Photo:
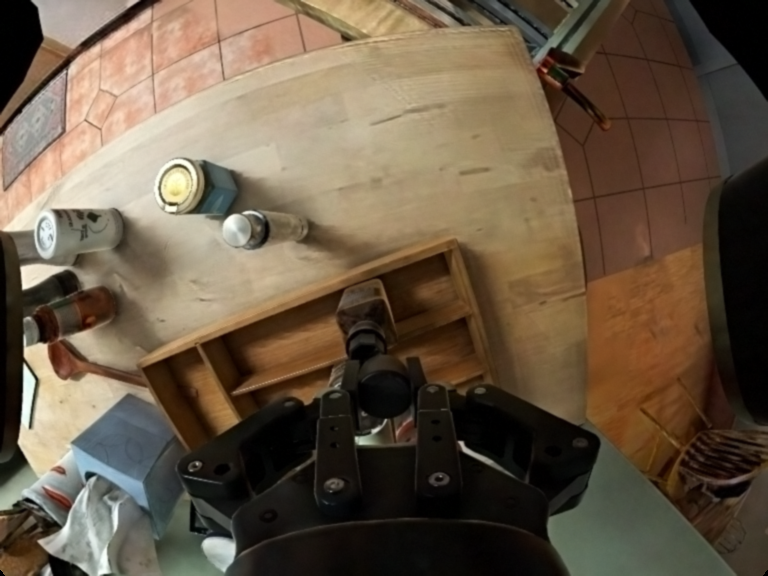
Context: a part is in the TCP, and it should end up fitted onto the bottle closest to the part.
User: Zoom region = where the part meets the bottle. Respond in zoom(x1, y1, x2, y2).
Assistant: zoom(290, 300, 430, 440)
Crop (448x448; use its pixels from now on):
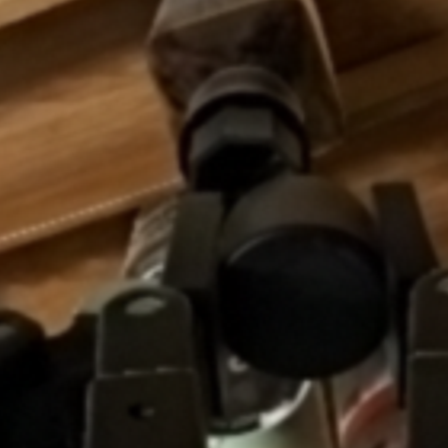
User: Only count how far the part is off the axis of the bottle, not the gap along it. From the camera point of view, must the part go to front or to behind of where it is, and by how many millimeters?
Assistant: To front, 3.4 mm
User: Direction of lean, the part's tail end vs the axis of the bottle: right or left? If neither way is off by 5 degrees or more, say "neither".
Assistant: neither
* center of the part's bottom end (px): x=299, y=247
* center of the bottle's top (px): x=244, y=189
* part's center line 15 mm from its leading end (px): x=302, y=290
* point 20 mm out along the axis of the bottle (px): x=243, y=238
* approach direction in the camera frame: [-0.04, -0.19, 0.98]
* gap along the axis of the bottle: 17.2 mm
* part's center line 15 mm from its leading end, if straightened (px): x=304, y=290
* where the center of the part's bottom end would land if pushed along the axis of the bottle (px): x=295, y=204
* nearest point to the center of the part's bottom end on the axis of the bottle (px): x=243, y=231
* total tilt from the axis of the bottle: 1 degree
